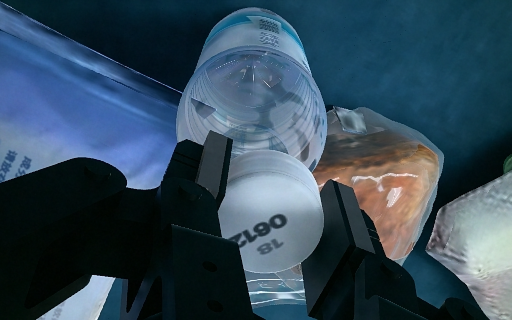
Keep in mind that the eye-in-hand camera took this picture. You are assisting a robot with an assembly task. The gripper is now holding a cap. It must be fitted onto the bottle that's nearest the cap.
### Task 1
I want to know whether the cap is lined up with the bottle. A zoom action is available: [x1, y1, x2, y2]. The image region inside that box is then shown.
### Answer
[160, 80, 330, 250]
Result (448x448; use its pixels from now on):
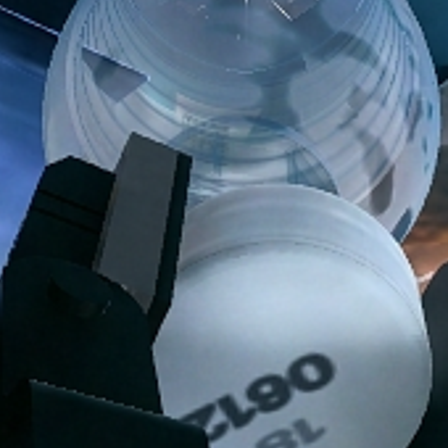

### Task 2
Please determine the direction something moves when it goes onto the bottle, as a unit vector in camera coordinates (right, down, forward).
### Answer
[0.00, -0.41, 0.91]

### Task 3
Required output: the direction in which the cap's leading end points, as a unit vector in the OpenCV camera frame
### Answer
[0.01, -0.41, 0.91]

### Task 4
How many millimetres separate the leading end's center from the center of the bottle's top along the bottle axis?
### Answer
16.8 mm

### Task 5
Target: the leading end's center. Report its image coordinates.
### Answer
(275, 309)

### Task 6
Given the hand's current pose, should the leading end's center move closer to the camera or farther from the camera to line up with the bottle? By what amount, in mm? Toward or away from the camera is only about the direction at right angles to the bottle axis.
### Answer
Farther, 3.1 mm

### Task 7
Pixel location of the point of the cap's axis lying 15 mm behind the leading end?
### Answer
(276, 381)

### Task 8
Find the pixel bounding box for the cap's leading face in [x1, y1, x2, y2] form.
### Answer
[134, 178, 418, 430]

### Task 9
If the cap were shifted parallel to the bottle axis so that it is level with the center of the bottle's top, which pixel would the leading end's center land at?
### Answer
(273, 242)

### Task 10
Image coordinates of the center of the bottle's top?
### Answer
(238, 266)
